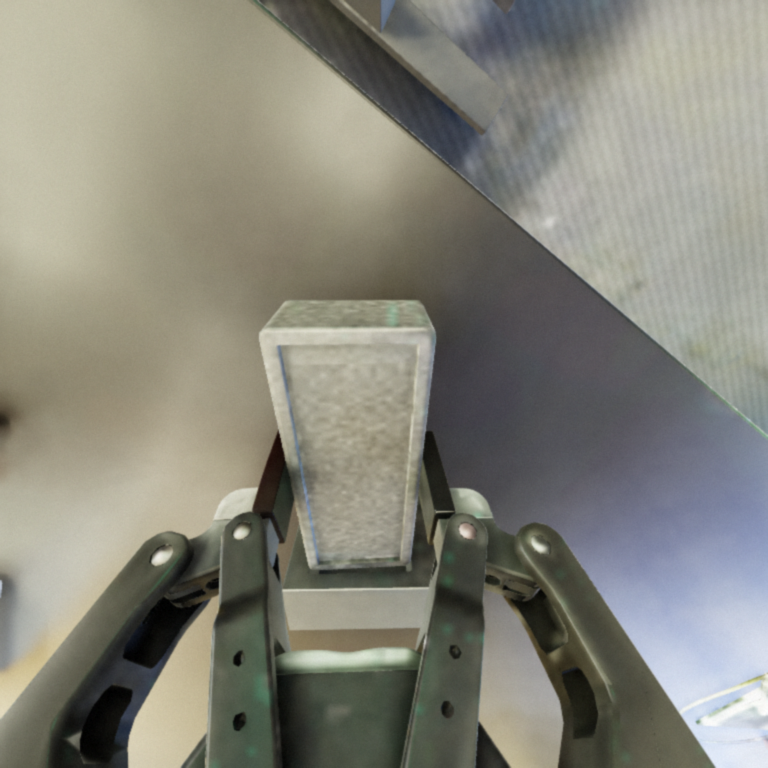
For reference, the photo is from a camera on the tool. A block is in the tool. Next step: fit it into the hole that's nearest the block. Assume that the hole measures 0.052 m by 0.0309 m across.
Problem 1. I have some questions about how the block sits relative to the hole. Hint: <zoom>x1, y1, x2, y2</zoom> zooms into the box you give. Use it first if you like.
<zoom>40, 210, 510, 680</zoom>
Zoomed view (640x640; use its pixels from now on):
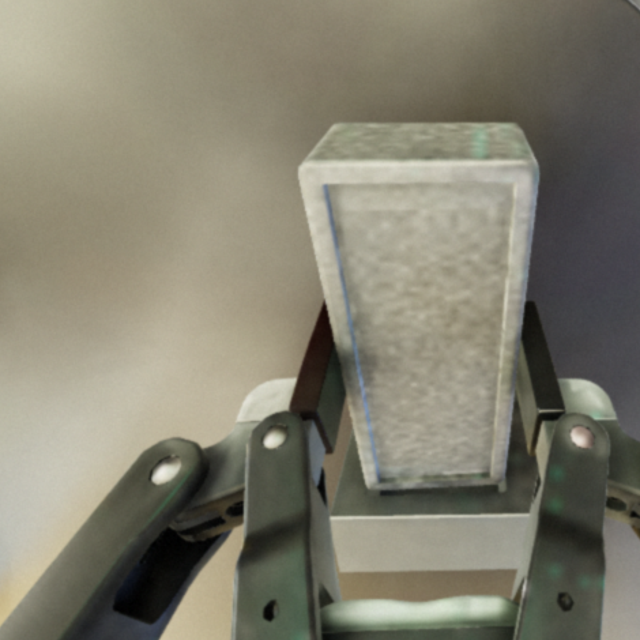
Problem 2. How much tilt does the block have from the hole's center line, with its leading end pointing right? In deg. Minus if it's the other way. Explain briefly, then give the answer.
Leading end at (437, 451)
50 mm back along its center line: (433, 363)
If it were straight, that would be at (434, 352)
The difference has a component of 1.3 px left
At about 3.03 px/mm, that's 1.3 / 3.03 = 0.4 mm
Its rear end leans asin(0.4 / 50) = 0° that way
=> 0
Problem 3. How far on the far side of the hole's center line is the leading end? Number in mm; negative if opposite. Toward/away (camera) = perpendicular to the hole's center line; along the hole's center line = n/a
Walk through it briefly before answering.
Leading end at (437, 451), hole at (437, 455)
Gap along the axis ≈ 2.7 mm
Pushed straight in, it lands at (437, 456)
Its miss has a component of 0.5 px to the near side
Scale that way ≈ 2.31 px/mm
Offset = 0.5 / 2.31 = 0.2 mm
=> -0.2
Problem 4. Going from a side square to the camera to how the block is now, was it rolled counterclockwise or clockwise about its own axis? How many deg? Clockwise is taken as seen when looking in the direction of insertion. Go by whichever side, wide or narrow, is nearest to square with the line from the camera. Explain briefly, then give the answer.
Across its leading end, its midline runs from (374, 453) to (499, 449)
Square to the camera, that would run from (374, 457) to (499, 446)
So it's rolled about 3° clockwise
=> Clockwise, 3°
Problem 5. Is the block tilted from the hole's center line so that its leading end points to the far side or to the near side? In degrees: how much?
Far side, 6°
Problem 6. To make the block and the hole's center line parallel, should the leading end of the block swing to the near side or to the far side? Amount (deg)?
Near side, 6°
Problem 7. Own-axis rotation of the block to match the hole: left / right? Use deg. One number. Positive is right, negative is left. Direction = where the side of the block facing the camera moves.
-1
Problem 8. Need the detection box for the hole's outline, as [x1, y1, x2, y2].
[363, 422, 507, 495]
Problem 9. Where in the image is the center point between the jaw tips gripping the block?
(432, 310)
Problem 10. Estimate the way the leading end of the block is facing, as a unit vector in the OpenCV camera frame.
[-0.02, 0.85, 0.53]
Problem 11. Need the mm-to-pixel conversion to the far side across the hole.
2.3
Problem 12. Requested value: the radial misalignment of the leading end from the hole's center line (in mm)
0.2 mm
